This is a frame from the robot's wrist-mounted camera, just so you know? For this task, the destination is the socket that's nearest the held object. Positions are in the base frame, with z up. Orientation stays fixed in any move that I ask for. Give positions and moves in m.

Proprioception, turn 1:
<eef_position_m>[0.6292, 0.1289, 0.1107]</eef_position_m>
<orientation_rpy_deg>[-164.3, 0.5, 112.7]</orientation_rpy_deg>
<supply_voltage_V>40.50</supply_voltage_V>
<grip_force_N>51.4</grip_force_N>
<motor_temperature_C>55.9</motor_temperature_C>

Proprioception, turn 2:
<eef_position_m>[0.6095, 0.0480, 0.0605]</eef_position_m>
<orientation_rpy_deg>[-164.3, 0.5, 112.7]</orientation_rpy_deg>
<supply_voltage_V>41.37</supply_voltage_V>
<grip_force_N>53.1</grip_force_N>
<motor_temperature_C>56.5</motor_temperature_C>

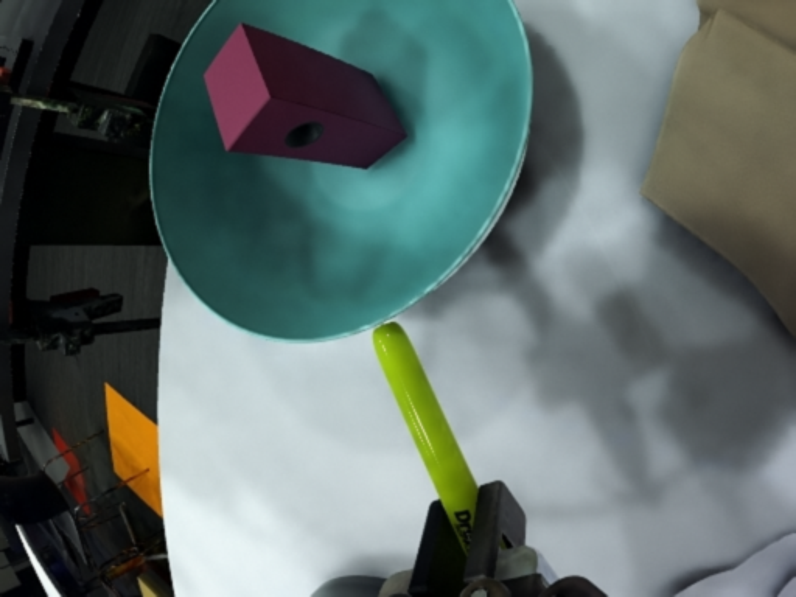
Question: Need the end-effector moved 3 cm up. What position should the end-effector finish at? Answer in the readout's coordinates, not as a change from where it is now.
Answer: [0.6095, 0.0480, 0.0905]
